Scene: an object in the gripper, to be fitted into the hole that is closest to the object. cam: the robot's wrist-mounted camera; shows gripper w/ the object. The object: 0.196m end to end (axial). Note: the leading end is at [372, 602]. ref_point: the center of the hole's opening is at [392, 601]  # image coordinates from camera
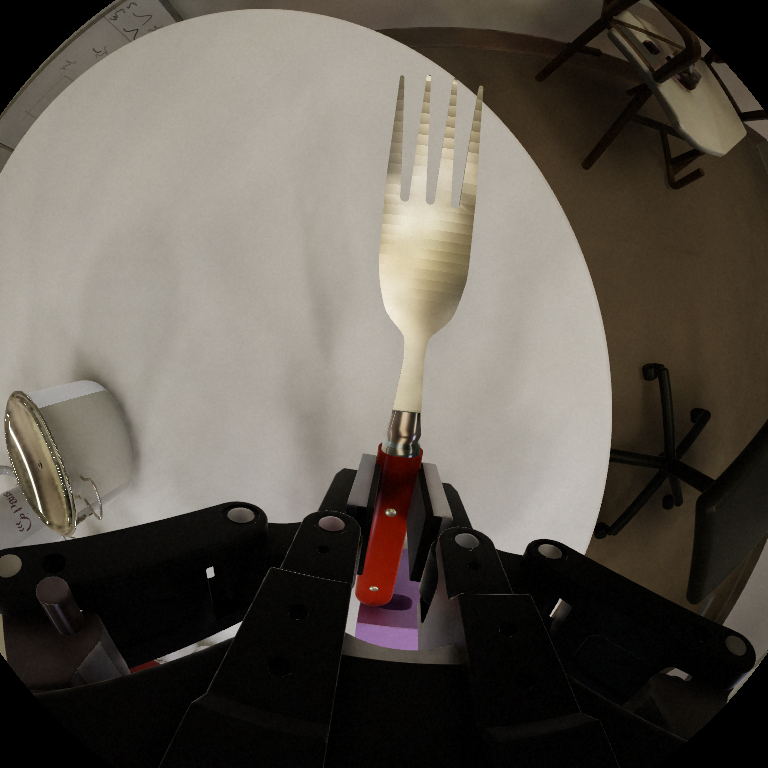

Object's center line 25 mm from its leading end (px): [376, 574]
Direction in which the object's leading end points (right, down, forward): [-0.10, 0.93, 0.35]
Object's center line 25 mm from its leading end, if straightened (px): [378, 566]
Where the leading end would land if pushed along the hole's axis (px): [372, 602]

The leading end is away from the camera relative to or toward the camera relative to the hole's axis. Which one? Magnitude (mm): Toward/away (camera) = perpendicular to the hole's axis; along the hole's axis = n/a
3 mm toward

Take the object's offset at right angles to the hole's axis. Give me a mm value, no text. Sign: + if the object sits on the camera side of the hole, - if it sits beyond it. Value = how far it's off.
3

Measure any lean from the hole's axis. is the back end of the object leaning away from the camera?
no

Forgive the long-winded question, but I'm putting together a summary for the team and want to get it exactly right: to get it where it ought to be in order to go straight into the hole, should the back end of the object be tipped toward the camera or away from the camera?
Away
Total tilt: 11°
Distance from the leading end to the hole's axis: 10 mm
